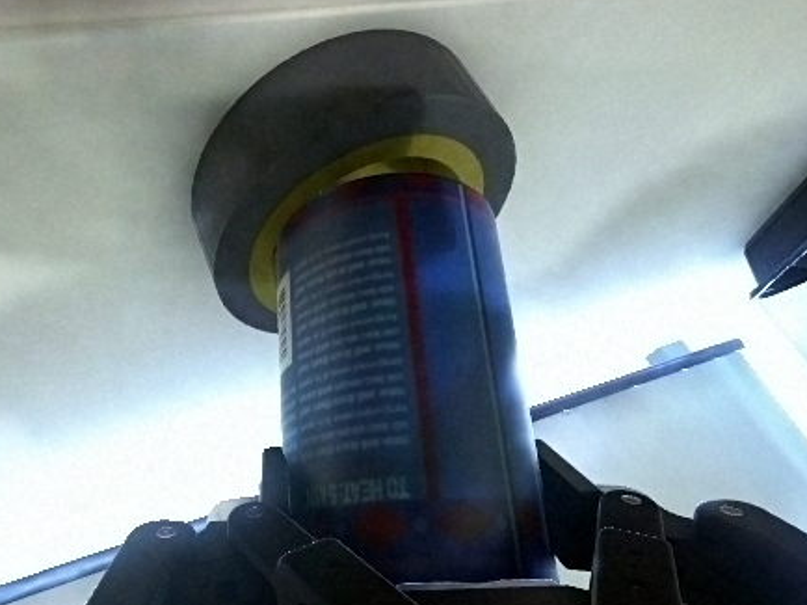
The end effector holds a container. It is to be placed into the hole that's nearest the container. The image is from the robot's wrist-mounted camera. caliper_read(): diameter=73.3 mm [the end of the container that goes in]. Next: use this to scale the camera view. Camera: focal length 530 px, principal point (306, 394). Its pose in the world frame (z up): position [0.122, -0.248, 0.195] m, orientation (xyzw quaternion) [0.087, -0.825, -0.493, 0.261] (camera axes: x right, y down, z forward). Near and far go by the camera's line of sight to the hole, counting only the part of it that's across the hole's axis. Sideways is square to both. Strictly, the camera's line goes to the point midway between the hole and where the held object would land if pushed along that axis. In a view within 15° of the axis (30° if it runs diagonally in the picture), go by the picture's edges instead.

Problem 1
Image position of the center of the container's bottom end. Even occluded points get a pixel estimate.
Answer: (382, 245)

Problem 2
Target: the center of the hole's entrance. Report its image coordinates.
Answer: (367, 244)

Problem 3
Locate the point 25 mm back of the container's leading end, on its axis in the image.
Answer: (389, 311)

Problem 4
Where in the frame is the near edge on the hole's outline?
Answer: (333, 182)

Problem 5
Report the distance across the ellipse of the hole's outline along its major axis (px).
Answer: 214

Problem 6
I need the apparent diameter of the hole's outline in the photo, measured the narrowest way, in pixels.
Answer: 119

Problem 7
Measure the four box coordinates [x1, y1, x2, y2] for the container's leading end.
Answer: [276, 170, 493, 297]

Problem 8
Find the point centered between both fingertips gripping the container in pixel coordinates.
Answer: (395, 459)

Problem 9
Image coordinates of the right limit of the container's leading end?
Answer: (494, 216)

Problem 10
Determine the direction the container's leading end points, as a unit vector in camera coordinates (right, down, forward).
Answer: [-0.04, -0.95, 0.31]

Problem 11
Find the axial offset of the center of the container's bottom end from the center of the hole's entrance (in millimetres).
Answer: 15

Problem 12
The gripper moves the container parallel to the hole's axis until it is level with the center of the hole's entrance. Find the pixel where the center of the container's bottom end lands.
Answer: (366, 214)

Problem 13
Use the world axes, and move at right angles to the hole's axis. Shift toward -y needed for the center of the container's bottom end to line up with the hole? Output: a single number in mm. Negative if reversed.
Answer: -14

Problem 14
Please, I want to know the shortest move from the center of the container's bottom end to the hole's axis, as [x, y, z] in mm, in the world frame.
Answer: [-9.3, 14.3, 0.0]

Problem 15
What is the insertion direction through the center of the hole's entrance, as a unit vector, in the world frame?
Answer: [0.00, 0.00, -1.00]

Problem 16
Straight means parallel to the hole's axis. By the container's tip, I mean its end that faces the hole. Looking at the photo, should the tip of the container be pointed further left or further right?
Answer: It should be pointed further left.

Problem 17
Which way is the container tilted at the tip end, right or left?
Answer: Right

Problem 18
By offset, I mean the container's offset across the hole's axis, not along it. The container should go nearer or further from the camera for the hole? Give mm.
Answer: Further, 16 mm.

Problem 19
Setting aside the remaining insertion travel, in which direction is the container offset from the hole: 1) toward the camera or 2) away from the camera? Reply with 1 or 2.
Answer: 1

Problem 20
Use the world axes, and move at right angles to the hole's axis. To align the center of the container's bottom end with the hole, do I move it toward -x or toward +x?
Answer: -x

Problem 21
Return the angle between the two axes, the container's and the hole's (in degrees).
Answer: 18.7
